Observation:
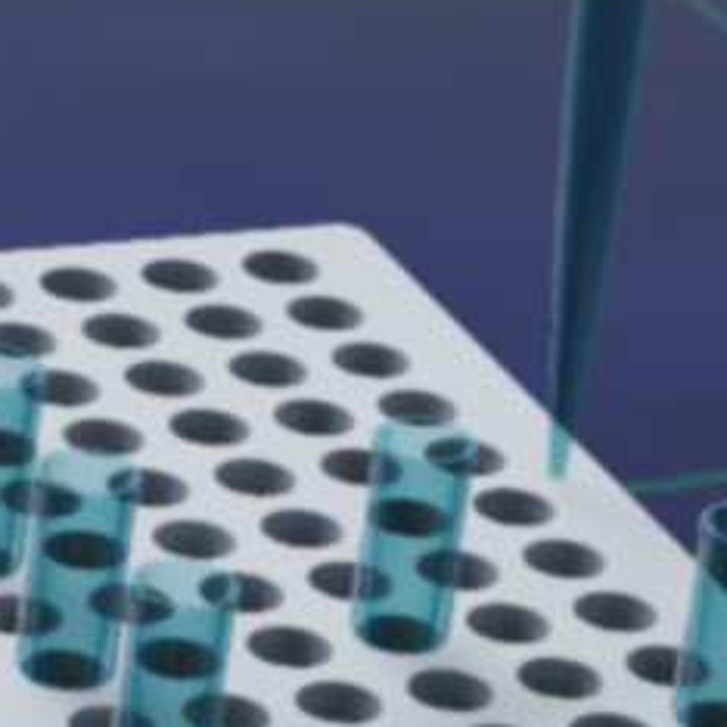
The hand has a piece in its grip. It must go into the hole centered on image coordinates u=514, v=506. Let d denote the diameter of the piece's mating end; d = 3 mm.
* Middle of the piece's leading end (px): [556, 477]
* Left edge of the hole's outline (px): [473, 501]
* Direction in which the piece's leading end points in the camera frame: [-0.09, 0.92, 0.38]

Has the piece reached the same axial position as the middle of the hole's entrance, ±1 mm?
Yes
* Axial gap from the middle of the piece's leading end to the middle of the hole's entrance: 0 mm
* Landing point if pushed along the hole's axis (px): [555, 479]
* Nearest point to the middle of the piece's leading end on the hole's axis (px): [515, 504]
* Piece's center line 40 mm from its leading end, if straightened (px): [610, 76]

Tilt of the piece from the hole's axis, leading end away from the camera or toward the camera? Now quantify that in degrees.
Toward, 2°

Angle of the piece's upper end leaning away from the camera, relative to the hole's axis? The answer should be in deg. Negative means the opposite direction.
2

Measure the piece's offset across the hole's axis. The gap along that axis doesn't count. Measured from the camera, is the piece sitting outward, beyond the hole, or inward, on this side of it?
Outward

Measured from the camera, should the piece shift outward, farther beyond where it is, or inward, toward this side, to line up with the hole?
Inward

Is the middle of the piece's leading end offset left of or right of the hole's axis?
Right

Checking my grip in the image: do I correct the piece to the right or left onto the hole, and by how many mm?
Left, 3 mm

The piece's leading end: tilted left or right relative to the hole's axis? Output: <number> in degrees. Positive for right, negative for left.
1
